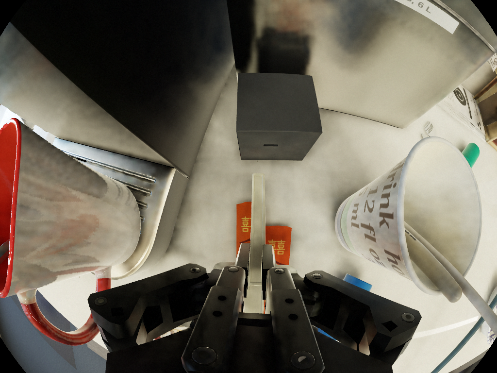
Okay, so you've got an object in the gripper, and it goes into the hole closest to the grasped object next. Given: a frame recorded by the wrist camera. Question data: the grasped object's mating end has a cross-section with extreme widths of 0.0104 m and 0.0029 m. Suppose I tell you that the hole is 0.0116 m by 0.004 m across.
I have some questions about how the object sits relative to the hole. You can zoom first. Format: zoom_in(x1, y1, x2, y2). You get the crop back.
zoom_in(190, 120, 320, 250)
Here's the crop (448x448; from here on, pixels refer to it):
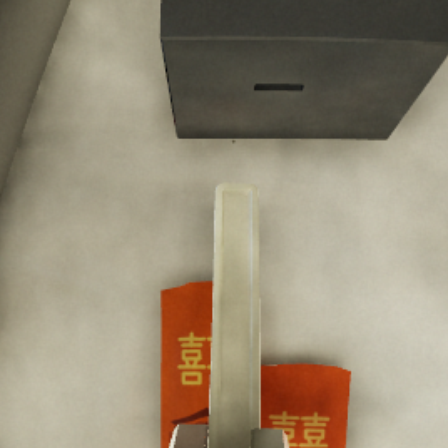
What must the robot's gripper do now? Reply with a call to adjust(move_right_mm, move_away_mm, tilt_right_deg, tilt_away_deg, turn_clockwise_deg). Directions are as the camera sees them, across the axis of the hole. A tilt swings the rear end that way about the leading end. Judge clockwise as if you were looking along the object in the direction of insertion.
adjust(10.1, 1.4, 1, 1, -1)
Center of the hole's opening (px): (278, 87)
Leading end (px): (236, 185)
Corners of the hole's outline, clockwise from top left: (254, 83), (304, 84), (302, 91), (253, 90)
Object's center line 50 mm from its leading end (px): (234, 413)
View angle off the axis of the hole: 67.0°
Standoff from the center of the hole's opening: 24 mm
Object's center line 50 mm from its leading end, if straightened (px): (238, 413)
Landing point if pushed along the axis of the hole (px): (235, 86)
